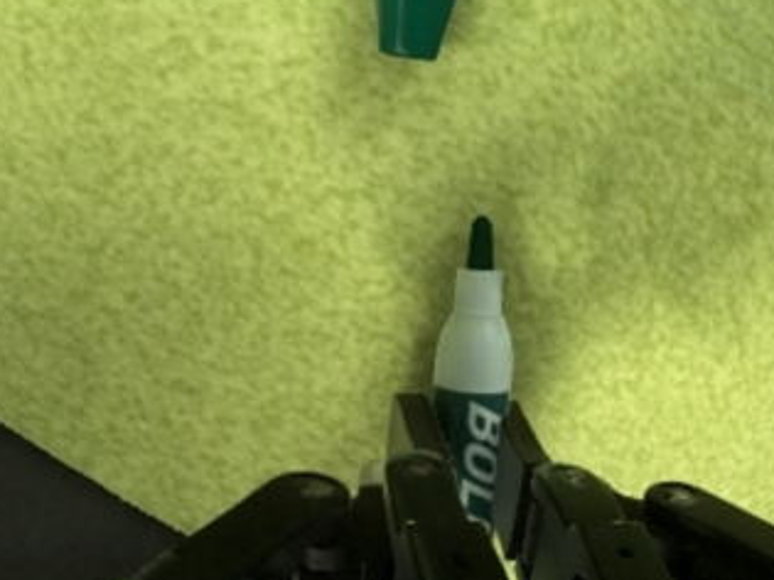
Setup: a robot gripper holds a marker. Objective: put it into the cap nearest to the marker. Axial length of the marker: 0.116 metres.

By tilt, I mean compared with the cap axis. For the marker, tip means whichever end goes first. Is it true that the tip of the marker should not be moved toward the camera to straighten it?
No
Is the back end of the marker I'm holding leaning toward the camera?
Yes.
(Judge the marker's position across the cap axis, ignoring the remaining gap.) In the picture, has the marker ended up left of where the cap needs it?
No
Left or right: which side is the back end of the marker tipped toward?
Right
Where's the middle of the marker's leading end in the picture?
[482, 215]
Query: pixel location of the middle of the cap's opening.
[407, 56]
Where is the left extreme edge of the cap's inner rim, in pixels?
[381, 53]
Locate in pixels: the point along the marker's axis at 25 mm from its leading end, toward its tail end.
[476, 329]
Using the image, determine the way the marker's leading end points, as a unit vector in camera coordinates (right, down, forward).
[0.03, -0.99, -0.11]
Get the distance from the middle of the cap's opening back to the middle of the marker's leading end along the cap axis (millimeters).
31.3
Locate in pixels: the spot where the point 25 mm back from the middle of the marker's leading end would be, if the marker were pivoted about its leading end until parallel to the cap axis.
[462, 323]
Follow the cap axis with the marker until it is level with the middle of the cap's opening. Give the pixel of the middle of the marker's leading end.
[503, 72]
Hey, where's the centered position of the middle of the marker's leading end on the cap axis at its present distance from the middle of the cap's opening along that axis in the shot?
[388, 202]
